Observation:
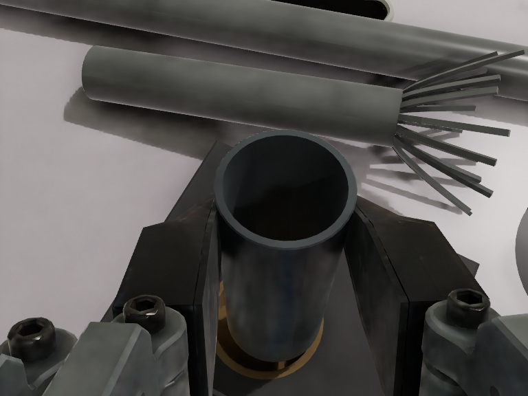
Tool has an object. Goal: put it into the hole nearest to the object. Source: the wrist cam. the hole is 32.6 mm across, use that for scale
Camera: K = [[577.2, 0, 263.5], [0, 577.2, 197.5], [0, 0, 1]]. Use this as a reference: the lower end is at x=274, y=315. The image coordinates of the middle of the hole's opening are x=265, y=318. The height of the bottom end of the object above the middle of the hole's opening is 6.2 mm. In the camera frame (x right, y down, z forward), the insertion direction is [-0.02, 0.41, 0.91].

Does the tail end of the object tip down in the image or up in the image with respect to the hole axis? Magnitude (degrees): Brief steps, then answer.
Lower end at x=274, y=315
50 mm back along its center line: x=280, y=238
If it were straight, that would be at x=282, y=266
The difference has a component of 28.7 px up in the image
At about 4.08 px/mm, that's 28.7 / 4.08 = 7.0 mm
Its tail end leans asin(7.0 / 50) = 8° that way, so its lower end points down in the image
=> 8° up
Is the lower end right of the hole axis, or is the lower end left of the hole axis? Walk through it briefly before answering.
Lower end at x=274, y=315, hole at x=265, y=318
Gap along the axis ≈ 6.2 mm
Pushed straight in, it lands at x=273, y=319
Its miss has a component of 8.3 px right
Scale that way ≈ 3.13 px/mm
Offset = 8.3 / 3.13 = 2.7 mm
=> right
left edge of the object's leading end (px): x=226, y=315
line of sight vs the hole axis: 12°
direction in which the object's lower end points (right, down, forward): [-0.02, 0.53, 0.85]
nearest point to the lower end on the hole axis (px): x=265, y=314
